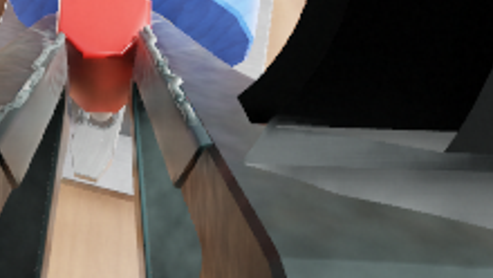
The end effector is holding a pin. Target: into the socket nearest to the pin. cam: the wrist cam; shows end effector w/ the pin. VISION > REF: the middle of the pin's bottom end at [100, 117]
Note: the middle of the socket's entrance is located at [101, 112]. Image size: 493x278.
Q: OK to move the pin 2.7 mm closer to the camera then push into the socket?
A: No. That move goes the wrong way. Shift the pin 2.7 mm farther from the camera. Then slide it straight in.
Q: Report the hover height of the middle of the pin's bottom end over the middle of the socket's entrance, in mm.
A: 4.9
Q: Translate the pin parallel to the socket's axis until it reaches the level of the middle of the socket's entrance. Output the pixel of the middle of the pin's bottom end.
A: [100, 122]
